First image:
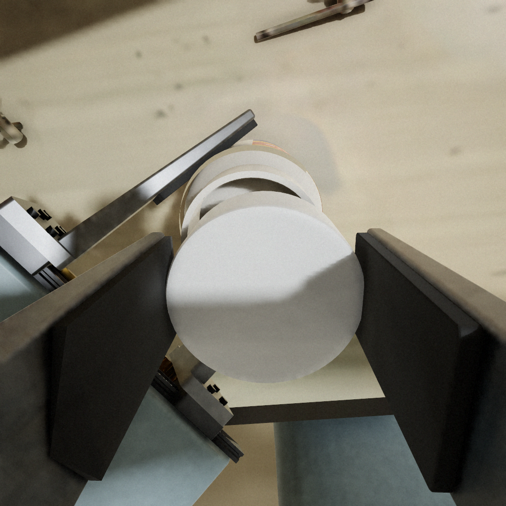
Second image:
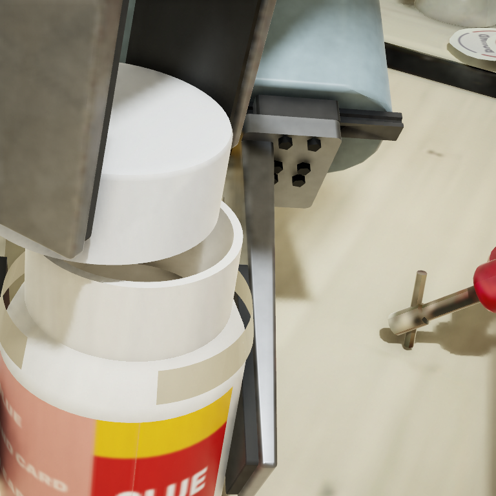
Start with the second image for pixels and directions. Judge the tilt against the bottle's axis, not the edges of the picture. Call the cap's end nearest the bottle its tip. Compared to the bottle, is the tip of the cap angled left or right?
Left.
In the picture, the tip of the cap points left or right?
left
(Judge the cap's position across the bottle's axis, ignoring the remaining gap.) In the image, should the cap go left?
No
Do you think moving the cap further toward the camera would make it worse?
No
